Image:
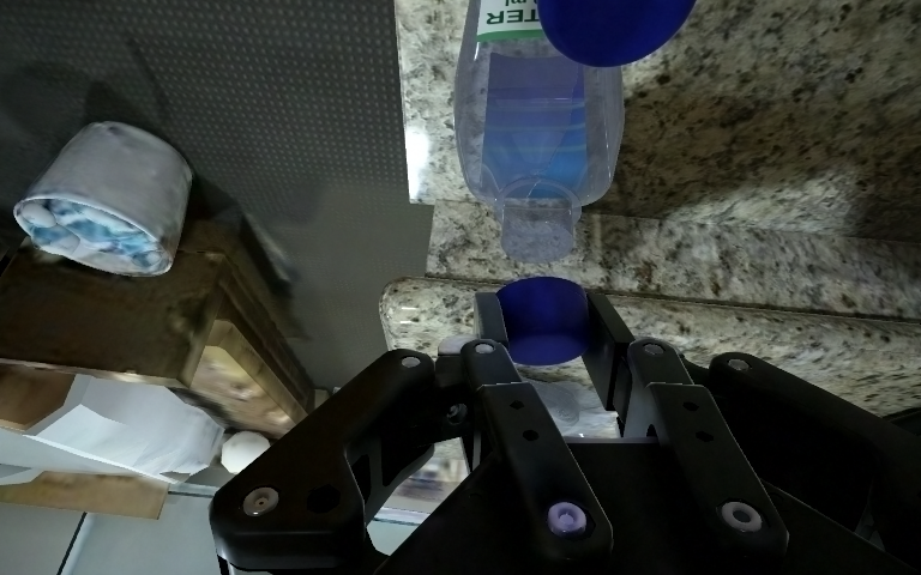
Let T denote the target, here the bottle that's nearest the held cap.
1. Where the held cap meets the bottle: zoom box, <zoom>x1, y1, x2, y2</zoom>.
<zoom>450, 170, 670, 390</zoom>
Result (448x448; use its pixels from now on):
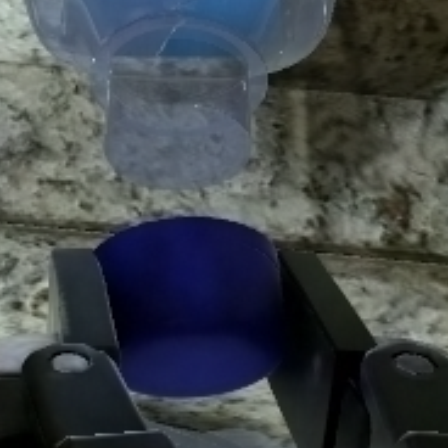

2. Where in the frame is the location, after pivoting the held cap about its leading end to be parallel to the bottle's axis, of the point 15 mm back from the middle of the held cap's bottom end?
(179, 348)

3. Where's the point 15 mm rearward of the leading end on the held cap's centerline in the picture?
(188, 347)

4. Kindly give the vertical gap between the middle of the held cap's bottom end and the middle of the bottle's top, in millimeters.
21.3 mm

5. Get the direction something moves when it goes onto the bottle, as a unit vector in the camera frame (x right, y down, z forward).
[0.09, -0.86, 0.50]

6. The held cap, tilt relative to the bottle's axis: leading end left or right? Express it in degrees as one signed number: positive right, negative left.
-5

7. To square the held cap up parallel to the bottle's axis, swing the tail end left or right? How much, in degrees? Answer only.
left, 5°

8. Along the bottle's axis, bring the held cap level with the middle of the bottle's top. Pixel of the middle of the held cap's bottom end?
(181, 157)

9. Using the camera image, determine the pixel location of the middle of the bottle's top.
(176, 149)

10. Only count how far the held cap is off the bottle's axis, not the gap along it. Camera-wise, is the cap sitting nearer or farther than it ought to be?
farther

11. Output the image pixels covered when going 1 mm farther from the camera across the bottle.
3.4

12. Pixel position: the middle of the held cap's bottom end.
(180, 264)

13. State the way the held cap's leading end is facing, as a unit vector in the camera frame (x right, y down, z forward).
[0.00, -0.85, 0.52]

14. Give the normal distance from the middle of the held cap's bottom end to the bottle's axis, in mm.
2.6 mm
